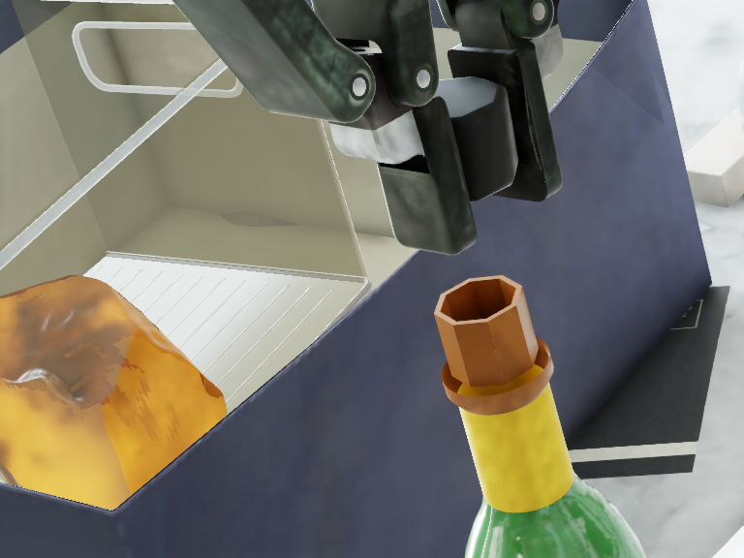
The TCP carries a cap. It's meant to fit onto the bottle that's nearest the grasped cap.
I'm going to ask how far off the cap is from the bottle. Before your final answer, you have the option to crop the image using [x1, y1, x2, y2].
[230, 40, 600, 410]
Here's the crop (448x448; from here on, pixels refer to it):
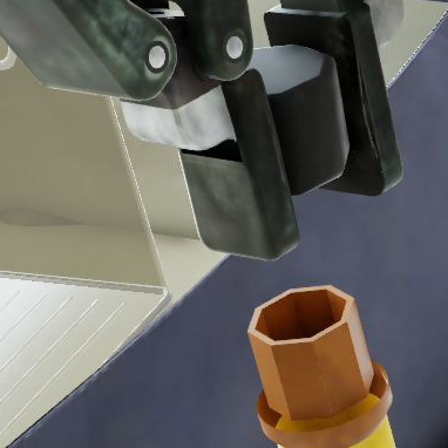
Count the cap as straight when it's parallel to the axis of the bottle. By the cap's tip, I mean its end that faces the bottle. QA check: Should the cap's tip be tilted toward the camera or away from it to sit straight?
The tip should be tilted 3° away from the camera.
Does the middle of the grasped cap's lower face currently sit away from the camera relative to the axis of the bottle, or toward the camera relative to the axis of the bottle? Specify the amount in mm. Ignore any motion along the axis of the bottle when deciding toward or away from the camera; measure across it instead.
away, 0.6 mm
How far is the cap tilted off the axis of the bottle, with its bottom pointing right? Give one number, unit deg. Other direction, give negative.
-4
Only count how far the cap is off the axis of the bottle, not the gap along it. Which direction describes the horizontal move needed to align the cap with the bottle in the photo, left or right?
Left
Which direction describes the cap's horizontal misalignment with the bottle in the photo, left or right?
Right
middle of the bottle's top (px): (300, 314)
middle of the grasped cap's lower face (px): (283, 171)
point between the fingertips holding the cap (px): (306, 215)
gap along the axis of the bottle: 31.4 mm
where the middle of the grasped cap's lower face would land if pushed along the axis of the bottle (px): (320, 307)
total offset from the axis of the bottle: 4.3 mm
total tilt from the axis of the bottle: 5°
